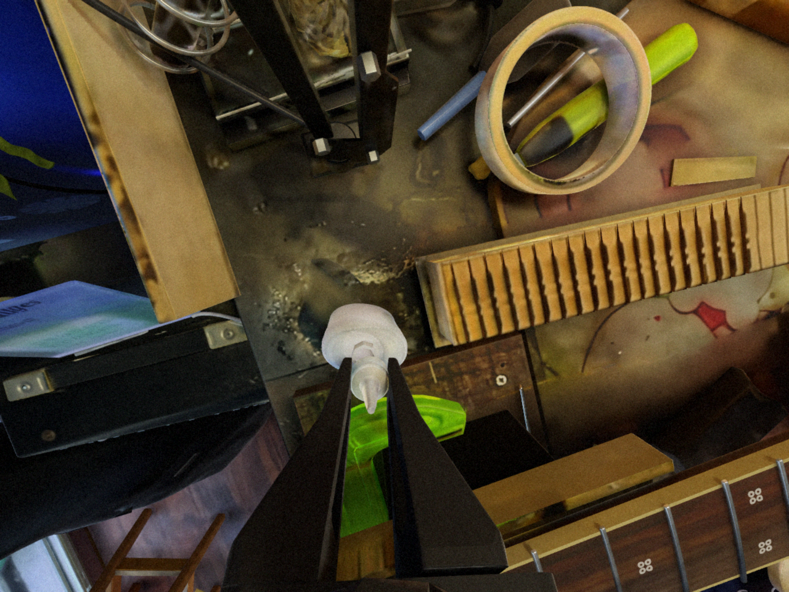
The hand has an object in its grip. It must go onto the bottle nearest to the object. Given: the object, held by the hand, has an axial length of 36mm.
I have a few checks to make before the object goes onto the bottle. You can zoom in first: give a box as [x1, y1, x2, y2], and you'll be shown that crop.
[310, 330, 420, 440]
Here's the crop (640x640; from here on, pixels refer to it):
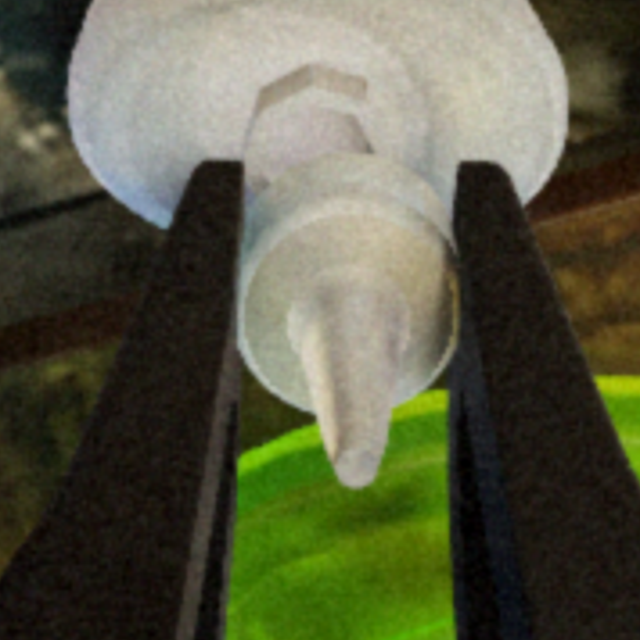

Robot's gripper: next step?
Shift the object 1.7 mm left and 3.0 mm towards the camera. Then slide it straight on.
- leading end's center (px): (346, 258)
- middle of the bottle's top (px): (318, 160)
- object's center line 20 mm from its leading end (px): (351, 363)
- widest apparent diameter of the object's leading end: 222 px
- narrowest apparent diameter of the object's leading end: 210 px
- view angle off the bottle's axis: 17.4°
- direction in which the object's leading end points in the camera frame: [-0.09, -0.12, 0.99]
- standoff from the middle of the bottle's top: 15.1 mm
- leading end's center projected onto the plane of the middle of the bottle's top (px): (341, 194)
